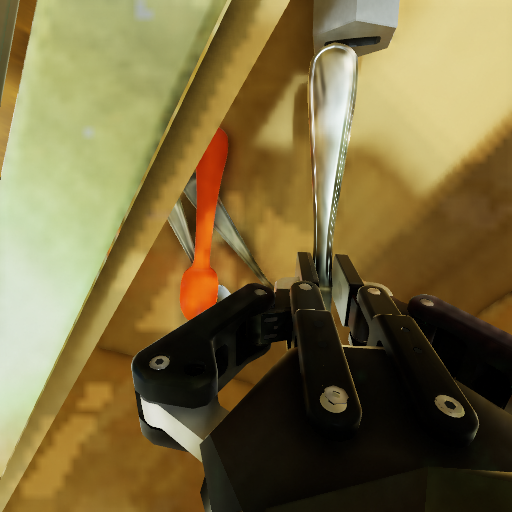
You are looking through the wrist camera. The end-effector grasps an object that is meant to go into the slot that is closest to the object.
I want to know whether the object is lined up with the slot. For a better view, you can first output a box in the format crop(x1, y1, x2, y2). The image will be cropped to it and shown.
crop(230, 0, 460, 230)
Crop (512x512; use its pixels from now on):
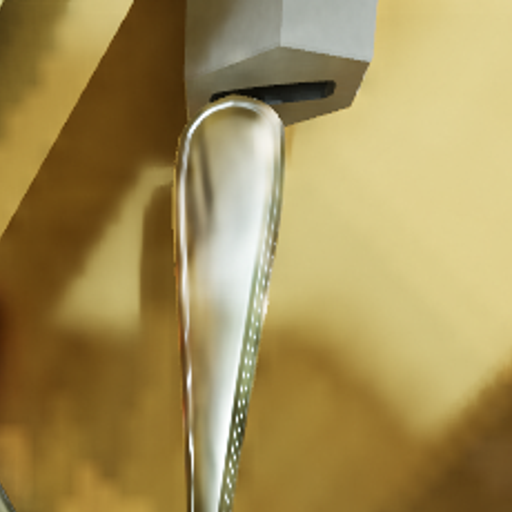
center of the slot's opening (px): (271, 95)
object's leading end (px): (233, 100)
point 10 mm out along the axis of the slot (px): (268, 146)
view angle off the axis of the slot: 68°
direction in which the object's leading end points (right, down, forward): [0.01, -0.98, -0.22]
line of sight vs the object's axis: 69°
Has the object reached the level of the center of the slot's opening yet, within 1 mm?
no
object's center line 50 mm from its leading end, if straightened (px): (222, 352)
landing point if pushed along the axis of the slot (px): (233, 83)
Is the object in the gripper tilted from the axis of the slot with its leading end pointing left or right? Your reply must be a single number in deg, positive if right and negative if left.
1
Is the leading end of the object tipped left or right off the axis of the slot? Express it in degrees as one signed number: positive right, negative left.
1
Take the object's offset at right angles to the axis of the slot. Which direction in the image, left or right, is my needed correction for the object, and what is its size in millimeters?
Right, 7.8 mm
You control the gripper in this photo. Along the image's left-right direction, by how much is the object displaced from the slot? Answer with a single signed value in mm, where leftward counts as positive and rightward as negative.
+7.8 mm
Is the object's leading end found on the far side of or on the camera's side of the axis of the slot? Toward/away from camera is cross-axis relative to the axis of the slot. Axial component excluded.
camera's side
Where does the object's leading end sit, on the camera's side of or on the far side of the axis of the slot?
camera's side
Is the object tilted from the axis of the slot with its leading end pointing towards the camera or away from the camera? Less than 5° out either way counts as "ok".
ok
